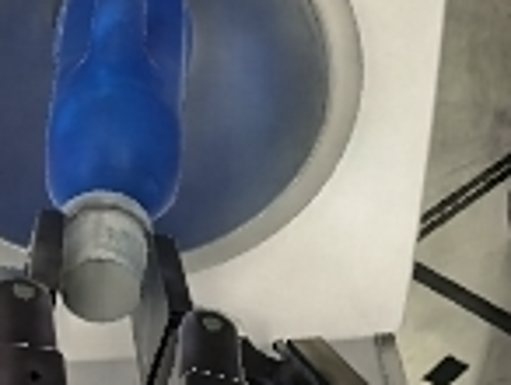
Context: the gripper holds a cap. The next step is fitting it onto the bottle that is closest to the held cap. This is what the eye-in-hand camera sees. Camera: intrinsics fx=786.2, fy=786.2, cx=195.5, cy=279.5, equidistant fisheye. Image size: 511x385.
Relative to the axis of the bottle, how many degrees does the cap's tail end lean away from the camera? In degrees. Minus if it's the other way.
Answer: -7
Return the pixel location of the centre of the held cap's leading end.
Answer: [102, 233]
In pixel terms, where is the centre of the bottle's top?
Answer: [112, 192]
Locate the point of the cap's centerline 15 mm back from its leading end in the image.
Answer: [101, 268]
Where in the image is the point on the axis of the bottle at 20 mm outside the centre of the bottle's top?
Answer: [109, 241]
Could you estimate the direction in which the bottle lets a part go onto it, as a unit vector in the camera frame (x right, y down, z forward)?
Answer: [-0.05, -0.69, 0.72]
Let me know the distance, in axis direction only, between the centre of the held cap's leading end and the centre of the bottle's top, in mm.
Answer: 17.2
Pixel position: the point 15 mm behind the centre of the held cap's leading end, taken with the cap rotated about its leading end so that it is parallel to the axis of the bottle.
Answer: [99, 274]
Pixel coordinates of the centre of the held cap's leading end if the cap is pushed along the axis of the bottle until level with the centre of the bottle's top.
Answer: [104, 192]
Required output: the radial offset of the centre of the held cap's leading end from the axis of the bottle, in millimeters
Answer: 2.0
